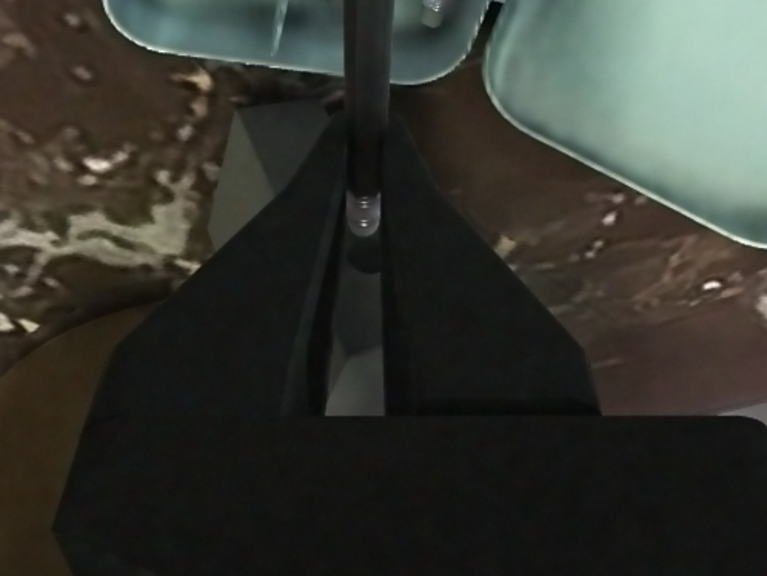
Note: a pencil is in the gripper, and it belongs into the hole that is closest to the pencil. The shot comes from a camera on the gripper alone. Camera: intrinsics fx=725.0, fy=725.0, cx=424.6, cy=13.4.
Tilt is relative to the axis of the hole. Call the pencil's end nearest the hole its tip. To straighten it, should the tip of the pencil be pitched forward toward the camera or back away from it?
The tip should be pitched forward toward the camera.
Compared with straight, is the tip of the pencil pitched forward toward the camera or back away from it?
The tip is pitched back away from the camera.
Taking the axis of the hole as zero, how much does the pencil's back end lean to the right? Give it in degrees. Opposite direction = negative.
-10
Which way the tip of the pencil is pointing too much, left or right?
It points too much to the right.
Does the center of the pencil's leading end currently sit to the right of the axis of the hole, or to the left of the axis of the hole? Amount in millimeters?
Left, 3.6 mm
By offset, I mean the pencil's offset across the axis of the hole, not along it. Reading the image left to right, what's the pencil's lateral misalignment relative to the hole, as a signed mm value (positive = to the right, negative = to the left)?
-3.6 mm
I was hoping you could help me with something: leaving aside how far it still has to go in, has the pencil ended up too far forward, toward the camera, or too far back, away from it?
forward
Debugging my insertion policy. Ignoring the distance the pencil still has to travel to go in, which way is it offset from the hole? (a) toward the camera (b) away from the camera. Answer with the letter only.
a
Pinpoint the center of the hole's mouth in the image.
[366, 254]
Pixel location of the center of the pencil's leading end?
[363, 223]
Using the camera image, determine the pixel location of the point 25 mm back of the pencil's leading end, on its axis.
[365, 165]
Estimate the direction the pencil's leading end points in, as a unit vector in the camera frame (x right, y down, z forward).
[-0.07, 0.69, 0.72]
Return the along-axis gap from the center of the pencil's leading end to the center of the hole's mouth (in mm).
12.8 mm
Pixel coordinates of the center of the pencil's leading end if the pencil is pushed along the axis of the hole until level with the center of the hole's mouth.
[349, 257]
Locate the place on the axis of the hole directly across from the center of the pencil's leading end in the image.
[381, 221]
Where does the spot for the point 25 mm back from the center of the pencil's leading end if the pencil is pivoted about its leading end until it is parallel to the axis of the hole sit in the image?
[394, 148]
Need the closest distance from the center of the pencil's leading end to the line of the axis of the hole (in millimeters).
4.5 mm
